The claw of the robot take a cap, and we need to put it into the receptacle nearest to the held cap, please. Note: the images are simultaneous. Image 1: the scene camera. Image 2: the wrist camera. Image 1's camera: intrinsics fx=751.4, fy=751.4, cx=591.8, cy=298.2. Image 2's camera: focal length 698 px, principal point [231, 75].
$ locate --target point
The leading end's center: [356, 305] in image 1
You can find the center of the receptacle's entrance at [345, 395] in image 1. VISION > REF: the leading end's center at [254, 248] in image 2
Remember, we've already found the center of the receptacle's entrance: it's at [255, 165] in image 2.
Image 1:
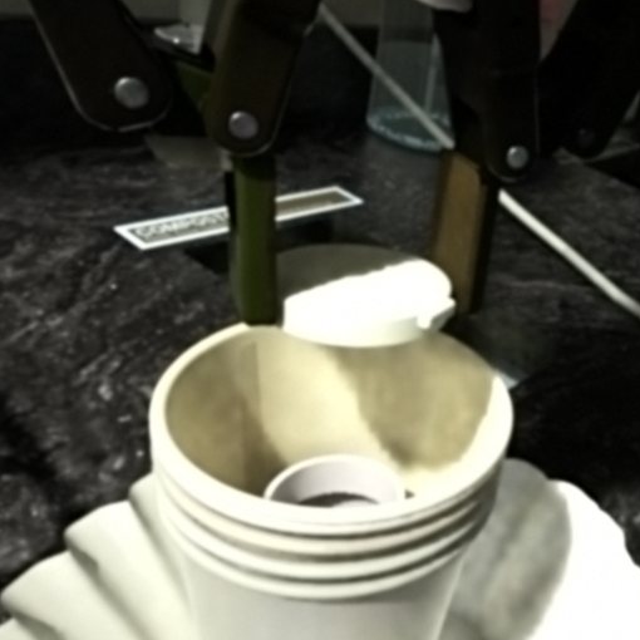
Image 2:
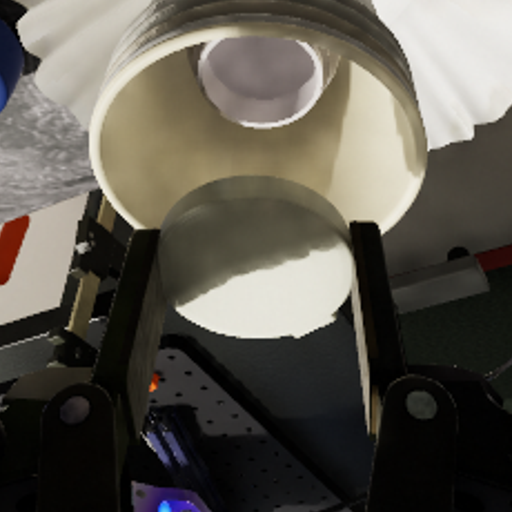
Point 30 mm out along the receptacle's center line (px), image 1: [355, 292]
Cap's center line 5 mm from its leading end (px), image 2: [254, 265]
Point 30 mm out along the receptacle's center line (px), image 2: [251, 262]
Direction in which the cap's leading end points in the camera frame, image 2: [0.05, -0.53, 0.85]
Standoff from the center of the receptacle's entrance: 26.3 mm
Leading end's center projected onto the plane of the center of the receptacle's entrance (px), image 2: [257, 164]
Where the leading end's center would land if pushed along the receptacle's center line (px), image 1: [346, 394]
